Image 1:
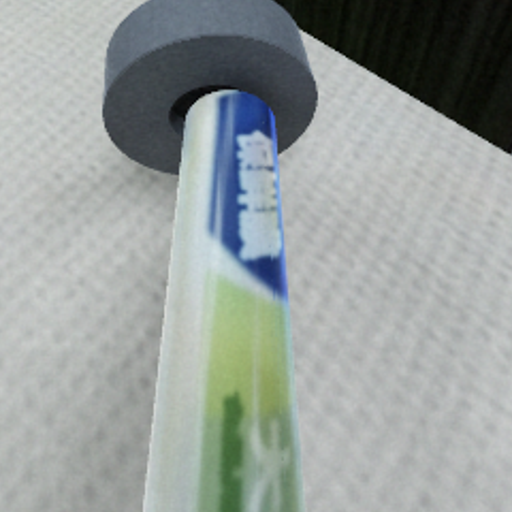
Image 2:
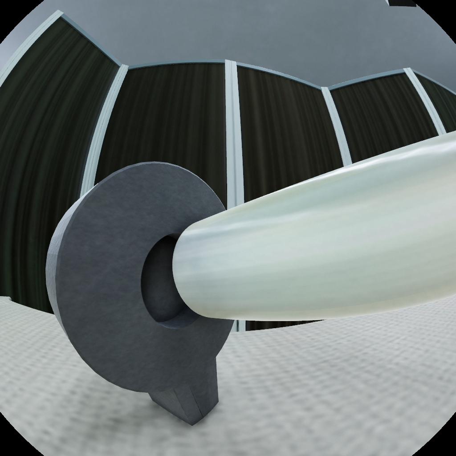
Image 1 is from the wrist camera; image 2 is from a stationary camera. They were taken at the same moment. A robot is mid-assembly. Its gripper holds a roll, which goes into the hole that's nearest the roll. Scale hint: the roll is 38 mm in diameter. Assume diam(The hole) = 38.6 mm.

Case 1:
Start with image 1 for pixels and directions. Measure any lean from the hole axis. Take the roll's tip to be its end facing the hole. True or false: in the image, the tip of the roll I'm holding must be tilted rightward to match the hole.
False
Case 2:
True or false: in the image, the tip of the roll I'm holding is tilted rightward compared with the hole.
True
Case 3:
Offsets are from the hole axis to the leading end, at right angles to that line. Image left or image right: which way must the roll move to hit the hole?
Image left
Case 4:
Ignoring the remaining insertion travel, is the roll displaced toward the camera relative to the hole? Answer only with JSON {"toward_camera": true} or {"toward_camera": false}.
{"toward_camera": true}
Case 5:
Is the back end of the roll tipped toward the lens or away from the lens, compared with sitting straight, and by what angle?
Toward the lens, 8°
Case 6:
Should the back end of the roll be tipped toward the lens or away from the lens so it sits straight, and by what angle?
Away from the lens, 8°
